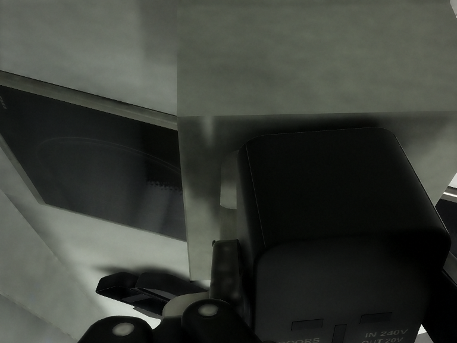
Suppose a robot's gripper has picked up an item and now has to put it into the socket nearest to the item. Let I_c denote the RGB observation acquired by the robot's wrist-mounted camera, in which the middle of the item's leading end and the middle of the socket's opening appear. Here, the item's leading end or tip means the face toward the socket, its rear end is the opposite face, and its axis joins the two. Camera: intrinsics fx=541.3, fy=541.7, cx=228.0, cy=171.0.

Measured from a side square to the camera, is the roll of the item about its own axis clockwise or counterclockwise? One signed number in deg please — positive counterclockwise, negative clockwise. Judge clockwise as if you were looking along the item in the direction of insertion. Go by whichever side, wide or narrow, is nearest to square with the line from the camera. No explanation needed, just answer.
-16

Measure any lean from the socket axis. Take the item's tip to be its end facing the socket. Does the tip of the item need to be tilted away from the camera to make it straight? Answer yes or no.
no

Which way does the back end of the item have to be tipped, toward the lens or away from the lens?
Away from the lens

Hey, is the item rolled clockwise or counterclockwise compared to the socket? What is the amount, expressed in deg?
1 degree counterclockwise

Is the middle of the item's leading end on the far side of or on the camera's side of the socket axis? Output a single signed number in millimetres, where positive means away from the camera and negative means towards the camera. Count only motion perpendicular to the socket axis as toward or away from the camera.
-13.8

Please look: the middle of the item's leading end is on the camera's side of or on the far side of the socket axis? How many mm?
13.8 mm to the camera's side

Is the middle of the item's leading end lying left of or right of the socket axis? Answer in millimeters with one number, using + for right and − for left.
6.8

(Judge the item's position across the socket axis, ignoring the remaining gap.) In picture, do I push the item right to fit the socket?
No
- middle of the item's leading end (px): (308, 222)
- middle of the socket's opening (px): (287, 210)
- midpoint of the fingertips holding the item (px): (320, 262)
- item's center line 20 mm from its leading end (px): (322, 270)
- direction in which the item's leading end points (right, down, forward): [-0.10, -0.65, 0.75]
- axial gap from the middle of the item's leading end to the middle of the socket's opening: 13.3 mm
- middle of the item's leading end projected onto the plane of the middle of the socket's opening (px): (303, 188)
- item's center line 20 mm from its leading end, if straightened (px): (317, 279)
